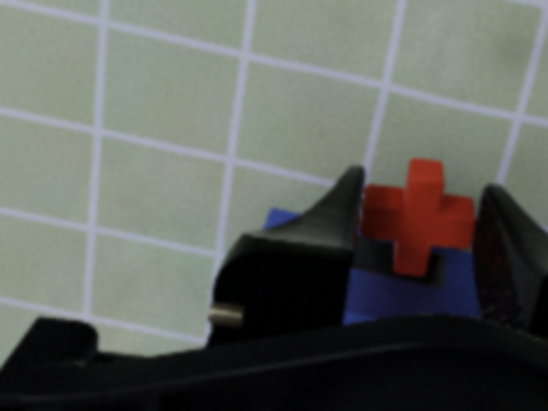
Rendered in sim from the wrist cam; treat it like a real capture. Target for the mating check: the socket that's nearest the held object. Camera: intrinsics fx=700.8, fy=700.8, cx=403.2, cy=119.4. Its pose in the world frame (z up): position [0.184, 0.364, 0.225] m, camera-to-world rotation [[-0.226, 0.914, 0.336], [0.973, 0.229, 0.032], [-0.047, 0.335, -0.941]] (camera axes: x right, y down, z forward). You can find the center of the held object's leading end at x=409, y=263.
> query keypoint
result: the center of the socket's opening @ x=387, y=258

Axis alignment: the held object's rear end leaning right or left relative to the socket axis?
left
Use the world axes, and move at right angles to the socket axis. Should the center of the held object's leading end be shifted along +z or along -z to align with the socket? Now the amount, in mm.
4.2 mm -z
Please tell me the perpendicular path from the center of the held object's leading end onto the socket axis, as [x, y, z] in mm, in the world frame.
[-1.2, -6.4, -4.2]
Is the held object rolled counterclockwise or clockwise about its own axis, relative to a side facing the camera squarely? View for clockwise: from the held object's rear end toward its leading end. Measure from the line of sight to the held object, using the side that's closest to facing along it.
counterclockwise
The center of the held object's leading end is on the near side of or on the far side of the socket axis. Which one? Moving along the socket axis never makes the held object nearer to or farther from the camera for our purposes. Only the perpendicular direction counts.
near side
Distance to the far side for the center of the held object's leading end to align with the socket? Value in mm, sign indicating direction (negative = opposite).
3.7
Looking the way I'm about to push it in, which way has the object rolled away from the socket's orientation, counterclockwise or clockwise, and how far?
Counterclockwise, 3.5°.
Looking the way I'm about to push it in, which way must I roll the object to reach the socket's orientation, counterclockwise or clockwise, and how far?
Clockwise, 3.5°.
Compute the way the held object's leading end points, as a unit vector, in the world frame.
[0.99, 0.07, -0.11]
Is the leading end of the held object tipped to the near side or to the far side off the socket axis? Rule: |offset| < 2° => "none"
near side
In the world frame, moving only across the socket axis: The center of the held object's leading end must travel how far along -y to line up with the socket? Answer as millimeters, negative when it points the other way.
6.4
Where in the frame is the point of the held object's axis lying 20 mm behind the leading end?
x=419, y=208
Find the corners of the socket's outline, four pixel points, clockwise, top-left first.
x=338, y=231, x=440, y=255, x=438, y=286, x=330, y=262
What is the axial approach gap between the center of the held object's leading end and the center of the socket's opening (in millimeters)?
4.7
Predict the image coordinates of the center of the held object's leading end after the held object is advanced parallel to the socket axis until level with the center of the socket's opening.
x=405, y=273
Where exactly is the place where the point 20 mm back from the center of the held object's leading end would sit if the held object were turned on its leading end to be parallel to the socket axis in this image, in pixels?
x=424, y=216
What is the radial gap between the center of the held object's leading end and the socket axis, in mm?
7.8
